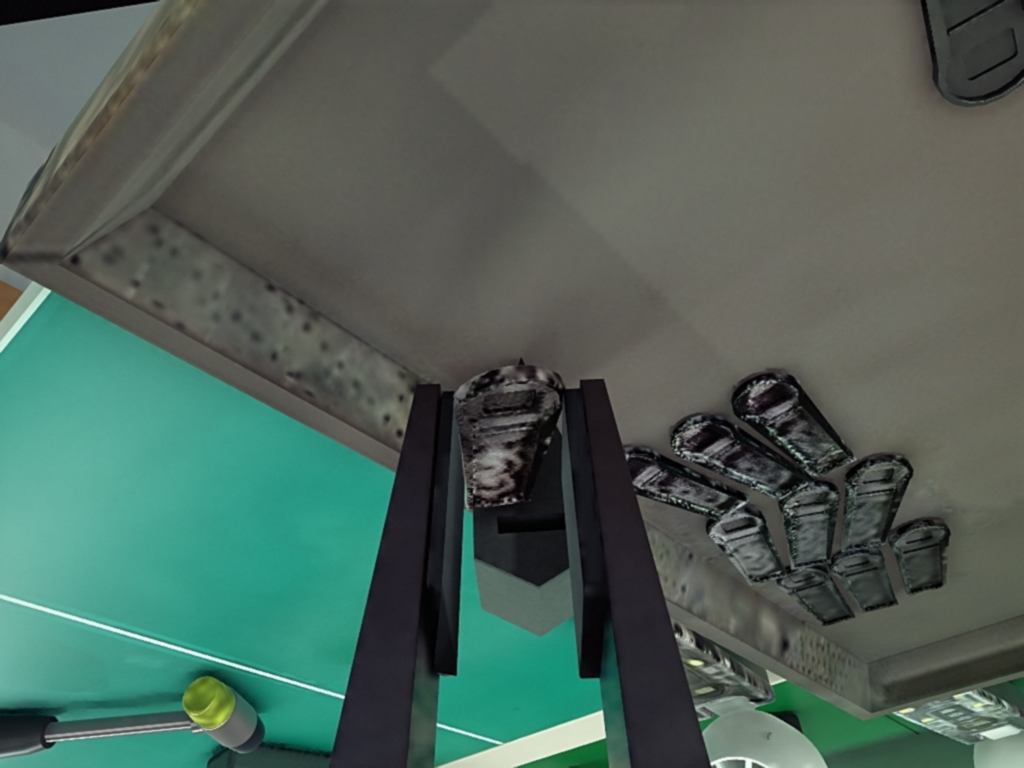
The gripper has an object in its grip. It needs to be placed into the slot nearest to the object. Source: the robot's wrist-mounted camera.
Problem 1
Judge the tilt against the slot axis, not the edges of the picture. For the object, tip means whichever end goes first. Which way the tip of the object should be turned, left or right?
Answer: It should be turned to the right.
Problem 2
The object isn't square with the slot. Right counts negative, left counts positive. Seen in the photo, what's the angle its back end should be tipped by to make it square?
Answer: 5.0°
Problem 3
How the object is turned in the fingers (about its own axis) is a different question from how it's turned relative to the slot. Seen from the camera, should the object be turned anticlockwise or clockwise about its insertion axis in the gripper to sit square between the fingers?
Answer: Clockwise
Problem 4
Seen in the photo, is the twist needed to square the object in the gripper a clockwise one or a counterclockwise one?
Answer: It's a clockwise twist.
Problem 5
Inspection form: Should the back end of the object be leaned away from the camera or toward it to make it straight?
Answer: The back end should be leaned 12.4° away from the camera.
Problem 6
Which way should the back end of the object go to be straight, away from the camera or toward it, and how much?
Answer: Away from the camera, 12.4 degrees.
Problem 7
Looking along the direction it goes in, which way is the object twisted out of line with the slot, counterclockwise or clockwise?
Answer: It's twisted 7.9° counterclockwise out of line.
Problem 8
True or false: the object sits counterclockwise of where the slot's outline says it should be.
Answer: True.
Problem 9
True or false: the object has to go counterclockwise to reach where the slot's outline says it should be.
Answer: False.
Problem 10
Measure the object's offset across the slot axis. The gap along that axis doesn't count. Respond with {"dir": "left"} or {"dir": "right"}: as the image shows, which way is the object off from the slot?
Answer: {"dir": "left"}
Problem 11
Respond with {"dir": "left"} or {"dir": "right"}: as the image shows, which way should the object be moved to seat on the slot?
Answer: {"dir": "right"}
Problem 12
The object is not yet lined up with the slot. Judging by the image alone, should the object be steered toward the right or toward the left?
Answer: Toward the right
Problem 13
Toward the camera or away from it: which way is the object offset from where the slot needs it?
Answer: Away
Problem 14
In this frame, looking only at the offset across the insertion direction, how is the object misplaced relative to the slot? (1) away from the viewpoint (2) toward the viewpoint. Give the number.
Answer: 1
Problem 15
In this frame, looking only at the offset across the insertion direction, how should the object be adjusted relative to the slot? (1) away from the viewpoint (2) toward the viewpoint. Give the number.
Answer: 2
